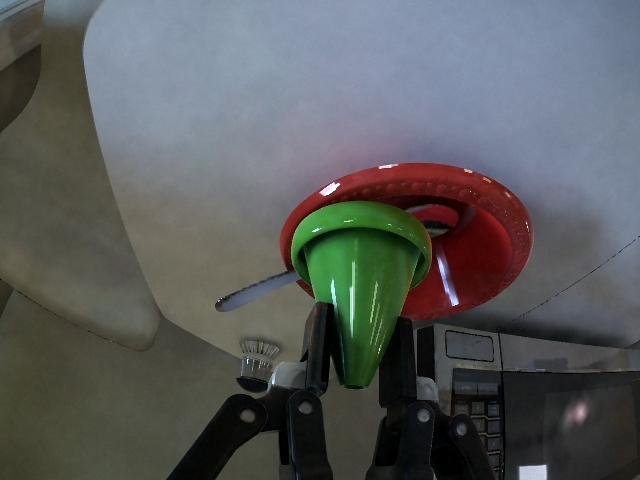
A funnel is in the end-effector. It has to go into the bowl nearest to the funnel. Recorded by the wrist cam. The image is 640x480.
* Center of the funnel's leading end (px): [361, 248]
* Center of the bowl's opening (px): [407, 273]
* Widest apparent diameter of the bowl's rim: 227 px
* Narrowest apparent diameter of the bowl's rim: 129 px
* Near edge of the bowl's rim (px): [415, 188]
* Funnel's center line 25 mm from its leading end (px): [360, 291]
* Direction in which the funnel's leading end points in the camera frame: [0.11, -0.79, 0.61]
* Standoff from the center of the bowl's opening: 2.0 mm
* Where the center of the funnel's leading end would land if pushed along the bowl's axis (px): [362, 245]
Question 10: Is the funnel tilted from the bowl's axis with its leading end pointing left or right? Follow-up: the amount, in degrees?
Left, 1°
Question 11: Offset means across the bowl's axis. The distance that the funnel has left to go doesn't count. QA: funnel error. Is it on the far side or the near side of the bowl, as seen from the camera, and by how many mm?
Near side, 28.0 mm
